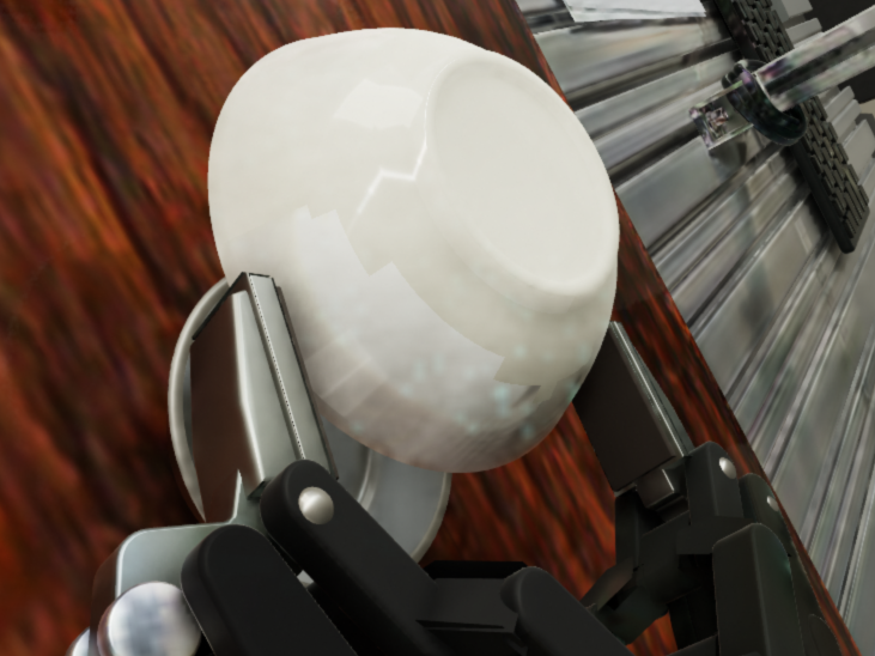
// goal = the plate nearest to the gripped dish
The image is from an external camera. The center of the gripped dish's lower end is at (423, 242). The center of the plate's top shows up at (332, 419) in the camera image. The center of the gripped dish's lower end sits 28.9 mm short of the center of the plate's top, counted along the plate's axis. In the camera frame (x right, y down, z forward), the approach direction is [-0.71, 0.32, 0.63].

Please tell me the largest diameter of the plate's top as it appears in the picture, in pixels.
354 px
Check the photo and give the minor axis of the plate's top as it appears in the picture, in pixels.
267 px
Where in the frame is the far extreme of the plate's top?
(431, 360)
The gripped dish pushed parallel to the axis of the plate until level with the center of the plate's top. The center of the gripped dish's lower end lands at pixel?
(339, 290)
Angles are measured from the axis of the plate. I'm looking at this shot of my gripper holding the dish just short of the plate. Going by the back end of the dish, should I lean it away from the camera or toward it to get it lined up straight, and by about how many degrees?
Away from the camera, 4°
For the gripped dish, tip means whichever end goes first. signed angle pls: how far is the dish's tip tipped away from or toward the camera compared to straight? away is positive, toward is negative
+4°
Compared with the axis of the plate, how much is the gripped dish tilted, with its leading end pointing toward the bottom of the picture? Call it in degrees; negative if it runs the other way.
3
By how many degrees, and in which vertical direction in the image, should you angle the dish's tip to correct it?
3° up
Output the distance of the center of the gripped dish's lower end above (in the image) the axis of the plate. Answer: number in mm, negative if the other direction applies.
25.5
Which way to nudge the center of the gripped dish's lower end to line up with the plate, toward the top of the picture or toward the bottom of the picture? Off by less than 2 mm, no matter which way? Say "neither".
down
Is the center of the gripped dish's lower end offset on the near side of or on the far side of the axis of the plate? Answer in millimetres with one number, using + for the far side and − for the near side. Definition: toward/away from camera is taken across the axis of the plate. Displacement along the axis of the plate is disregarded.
19.8
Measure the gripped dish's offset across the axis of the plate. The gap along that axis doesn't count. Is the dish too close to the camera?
No.
